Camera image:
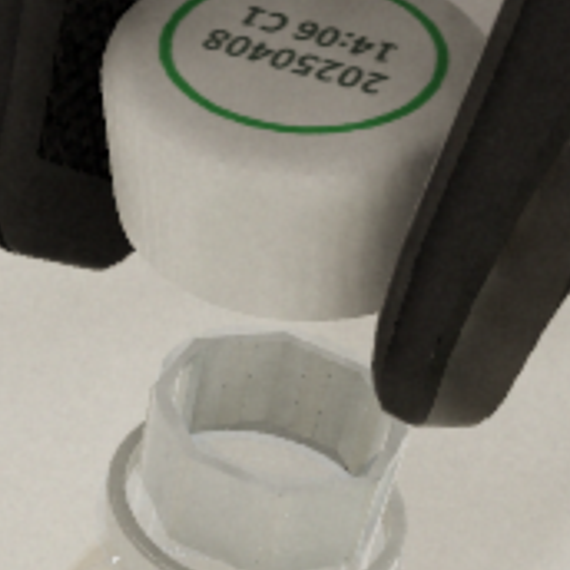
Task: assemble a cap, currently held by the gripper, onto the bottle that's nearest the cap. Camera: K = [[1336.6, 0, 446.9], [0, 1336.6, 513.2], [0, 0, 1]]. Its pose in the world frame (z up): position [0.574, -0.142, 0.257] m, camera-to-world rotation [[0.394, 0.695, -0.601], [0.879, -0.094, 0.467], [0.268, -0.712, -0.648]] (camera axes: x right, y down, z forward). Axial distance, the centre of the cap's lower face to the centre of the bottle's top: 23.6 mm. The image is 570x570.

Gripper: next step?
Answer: Swing the cap's upper end 10° right and 9° to the far side, pivoting on its leading end. Shift the cap 0.2 cm right and 0.2 cm to the far side. Then push it straight on.
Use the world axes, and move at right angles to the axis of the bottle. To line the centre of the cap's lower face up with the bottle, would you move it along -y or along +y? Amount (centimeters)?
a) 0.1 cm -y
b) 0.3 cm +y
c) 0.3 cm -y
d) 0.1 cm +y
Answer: b
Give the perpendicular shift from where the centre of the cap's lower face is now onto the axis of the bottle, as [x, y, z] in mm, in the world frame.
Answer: [-1.0, 3.3, 0.0]
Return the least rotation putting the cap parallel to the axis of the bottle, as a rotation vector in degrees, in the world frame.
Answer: [-13, -3, 0]
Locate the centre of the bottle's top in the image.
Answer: [284, 402]
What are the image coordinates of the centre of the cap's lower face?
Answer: [304, 199]
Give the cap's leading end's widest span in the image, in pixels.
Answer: 370 px
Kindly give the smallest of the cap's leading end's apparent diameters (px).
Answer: 230 px
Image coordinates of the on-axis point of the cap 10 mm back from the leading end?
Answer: [305, 96]
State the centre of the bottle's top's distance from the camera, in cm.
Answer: 13.3 cm
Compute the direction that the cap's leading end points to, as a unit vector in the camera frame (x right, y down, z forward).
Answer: [-0.09, 0.63, 0.77]
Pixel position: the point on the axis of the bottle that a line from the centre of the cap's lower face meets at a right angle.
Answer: [336, 193]
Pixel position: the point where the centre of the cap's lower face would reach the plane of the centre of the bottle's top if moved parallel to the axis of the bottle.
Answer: [256, 410]
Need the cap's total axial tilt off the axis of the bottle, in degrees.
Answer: 13°
